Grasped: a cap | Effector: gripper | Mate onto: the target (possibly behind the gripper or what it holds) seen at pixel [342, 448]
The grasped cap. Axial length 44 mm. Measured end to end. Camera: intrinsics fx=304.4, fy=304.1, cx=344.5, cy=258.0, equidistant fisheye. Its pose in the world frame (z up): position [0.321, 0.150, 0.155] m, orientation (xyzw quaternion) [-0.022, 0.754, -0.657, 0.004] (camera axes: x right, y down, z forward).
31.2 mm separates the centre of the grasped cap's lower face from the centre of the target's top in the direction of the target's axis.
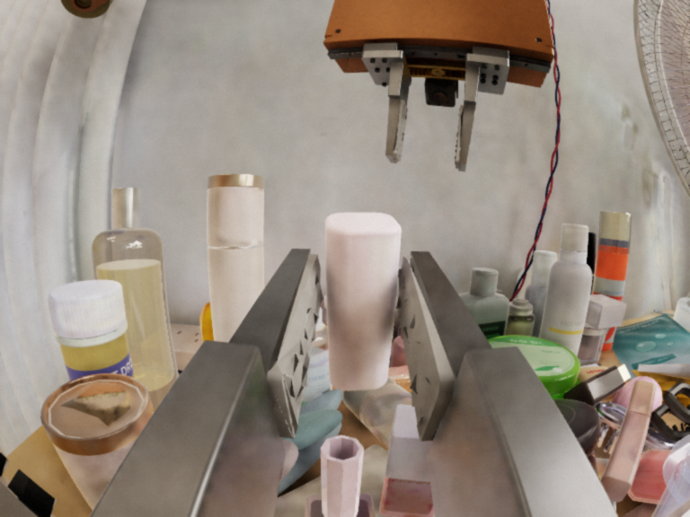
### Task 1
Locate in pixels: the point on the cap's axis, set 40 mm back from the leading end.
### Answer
[361, 234]

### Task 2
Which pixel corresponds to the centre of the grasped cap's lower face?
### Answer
[357, 370]

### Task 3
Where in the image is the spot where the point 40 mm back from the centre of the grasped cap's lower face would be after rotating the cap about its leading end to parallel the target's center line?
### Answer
[362, 228]

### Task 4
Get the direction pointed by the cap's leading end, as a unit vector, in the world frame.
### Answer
[-0.01, -0.24, -0.97]

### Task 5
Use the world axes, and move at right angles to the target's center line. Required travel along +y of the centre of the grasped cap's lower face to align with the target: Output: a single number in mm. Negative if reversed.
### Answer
-0.2

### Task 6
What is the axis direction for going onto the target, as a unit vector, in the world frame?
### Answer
[0.00, 0.00, -1.00]

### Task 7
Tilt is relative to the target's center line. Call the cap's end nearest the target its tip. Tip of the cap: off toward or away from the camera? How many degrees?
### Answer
Away, 14°

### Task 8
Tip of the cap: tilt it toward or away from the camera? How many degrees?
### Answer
Toward, 14°

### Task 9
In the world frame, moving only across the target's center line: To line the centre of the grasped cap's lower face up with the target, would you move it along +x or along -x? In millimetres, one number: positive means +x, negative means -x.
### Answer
3.7

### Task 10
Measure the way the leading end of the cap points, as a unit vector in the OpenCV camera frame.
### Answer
[0.00, 0.93, 0.37]
